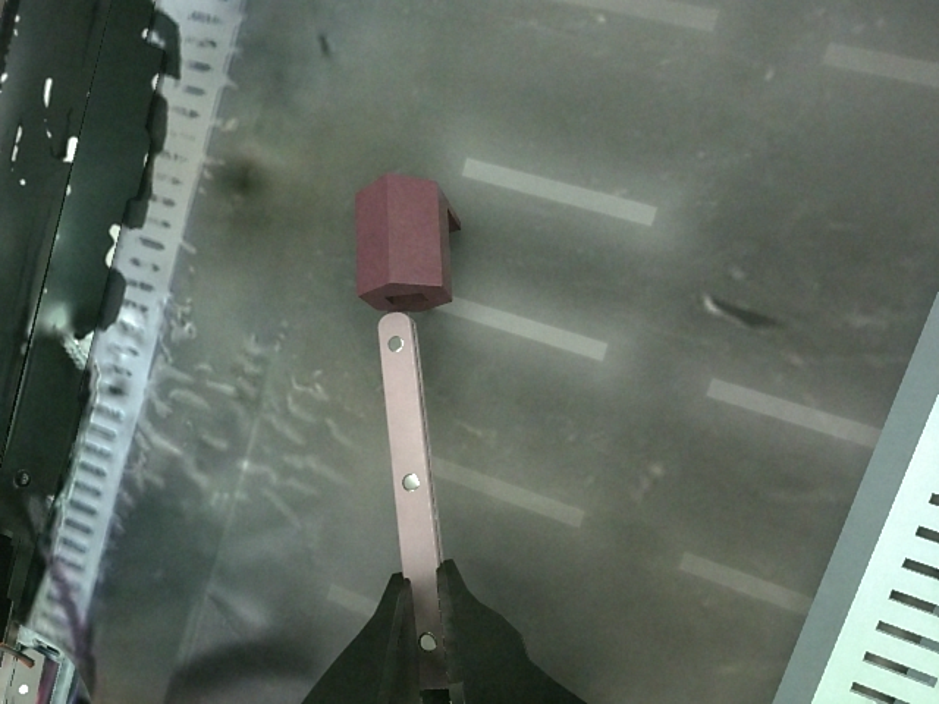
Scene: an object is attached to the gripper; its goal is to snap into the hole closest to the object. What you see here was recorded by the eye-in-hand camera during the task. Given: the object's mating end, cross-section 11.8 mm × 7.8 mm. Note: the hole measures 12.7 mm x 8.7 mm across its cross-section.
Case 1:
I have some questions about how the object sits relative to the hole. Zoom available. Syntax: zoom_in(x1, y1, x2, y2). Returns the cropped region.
zoom_in(320, 270, 490, 440)
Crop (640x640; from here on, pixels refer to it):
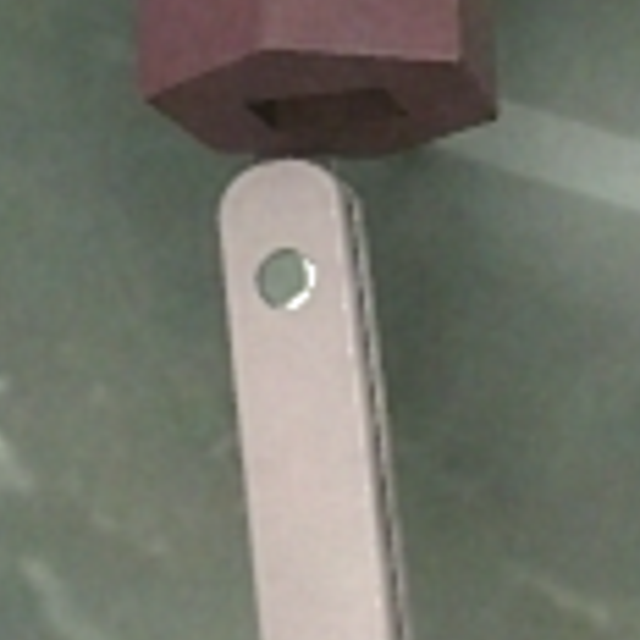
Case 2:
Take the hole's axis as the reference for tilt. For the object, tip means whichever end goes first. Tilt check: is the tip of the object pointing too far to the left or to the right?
left
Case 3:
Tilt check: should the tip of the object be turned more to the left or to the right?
right
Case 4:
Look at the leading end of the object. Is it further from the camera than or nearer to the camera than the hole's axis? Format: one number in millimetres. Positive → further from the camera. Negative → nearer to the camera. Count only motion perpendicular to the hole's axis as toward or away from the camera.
+8.2
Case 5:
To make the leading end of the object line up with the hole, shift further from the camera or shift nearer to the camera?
nearer
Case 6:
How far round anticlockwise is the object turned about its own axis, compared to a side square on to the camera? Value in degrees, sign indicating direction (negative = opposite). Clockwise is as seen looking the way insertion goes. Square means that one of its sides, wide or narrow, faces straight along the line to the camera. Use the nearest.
+19
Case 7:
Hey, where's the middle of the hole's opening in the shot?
(327, 110)
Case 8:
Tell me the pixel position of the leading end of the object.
(287, 168)
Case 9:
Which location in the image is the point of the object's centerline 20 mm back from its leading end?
(309, 377)
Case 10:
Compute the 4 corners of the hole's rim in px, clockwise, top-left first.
(240, 102), (382, 86), (409, 117), (275, 132)
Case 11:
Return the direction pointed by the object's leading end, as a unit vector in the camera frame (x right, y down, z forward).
[-0.14, -0.97, 0.19]
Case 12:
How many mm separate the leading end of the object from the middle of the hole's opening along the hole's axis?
2.8 mm
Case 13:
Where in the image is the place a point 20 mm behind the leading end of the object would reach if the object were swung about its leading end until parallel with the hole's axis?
(293, 379)
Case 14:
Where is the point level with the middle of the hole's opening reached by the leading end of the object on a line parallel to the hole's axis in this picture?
(286, 139)
